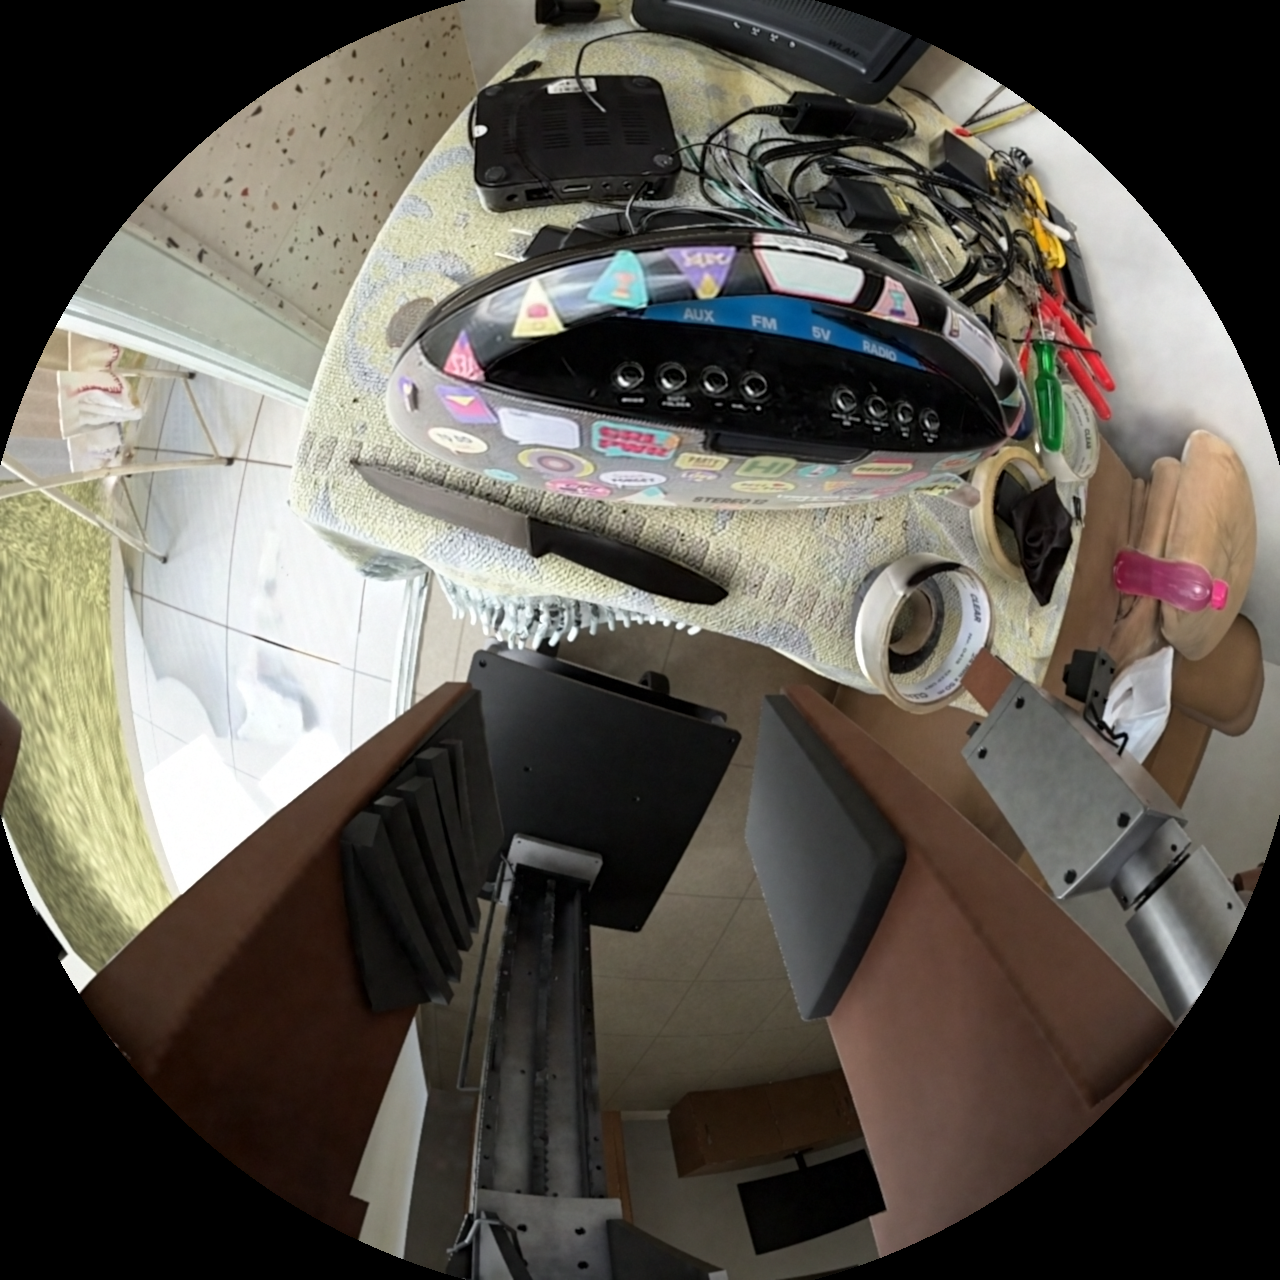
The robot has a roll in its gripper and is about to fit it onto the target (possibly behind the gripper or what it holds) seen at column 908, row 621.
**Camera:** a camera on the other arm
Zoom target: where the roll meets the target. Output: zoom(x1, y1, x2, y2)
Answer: zoom(770, 470, 1030, 730)
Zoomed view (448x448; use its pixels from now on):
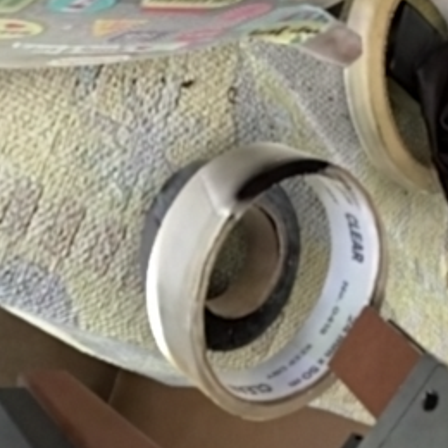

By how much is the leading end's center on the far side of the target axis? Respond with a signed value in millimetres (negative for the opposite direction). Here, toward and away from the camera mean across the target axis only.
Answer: 0.5

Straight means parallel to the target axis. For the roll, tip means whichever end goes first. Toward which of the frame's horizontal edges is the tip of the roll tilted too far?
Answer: Toward the top edge

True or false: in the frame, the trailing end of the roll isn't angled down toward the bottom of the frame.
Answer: False
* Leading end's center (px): [252, 267]
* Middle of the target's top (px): [239, 260]
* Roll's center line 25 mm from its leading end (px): [294, 289]
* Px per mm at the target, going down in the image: 2.7
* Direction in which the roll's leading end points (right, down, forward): [-0.08, -0.33, 0.94]
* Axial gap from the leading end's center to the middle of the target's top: 8.2 mm
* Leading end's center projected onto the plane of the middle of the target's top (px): [239, 262]
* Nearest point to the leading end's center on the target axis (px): [252, 264]
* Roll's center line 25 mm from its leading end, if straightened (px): [297, 282]
